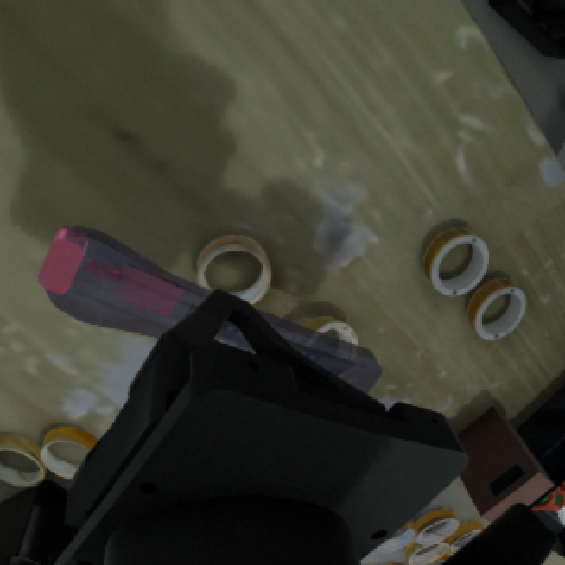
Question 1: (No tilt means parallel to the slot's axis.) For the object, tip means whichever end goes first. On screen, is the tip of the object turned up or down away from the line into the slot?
up
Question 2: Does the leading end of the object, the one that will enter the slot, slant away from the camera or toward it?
toward
